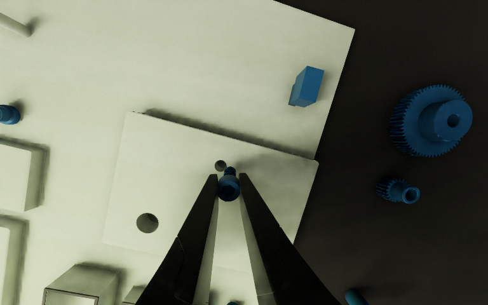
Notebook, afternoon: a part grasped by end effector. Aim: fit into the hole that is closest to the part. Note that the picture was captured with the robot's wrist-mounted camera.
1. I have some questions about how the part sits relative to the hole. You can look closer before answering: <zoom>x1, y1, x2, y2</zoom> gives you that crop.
<zoom>160, 120, 260, 220</zoom>
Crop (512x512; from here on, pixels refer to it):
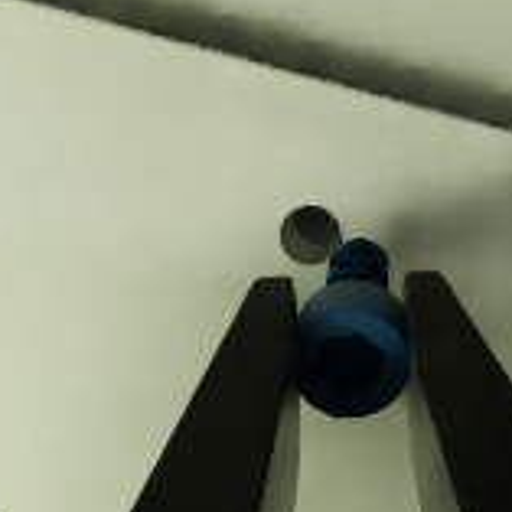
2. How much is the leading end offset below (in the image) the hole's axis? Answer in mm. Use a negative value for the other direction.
+3
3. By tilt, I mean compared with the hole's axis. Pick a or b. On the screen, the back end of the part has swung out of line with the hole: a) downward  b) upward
a
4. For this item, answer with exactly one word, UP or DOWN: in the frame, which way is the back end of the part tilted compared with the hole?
DOWN
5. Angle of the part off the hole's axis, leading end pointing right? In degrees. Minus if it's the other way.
-1
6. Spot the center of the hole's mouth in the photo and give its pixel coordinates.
(310, 235)
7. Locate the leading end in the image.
(359, 264)
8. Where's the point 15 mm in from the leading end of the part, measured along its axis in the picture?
(355, 310)
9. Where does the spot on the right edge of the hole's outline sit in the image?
(341, 234)
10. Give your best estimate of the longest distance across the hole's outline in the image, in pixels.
61 px
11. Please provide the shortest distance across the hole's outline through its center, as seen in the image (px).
58 px
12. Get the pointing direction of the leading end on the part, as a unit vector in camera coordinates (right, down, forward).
[-0.06, -0.24, 0.97]
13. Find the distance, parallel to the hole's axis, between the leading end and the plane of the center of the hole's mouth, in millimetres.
Can't tell exactly when looking along the axis: roughly 0 to 12 mm. A side view would help.
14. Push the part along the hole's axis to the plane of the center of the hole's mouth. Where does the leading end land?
(361, 253)
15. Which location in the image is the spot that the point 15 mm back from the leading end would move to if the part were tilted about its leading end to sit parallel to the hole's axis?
(353, 294)
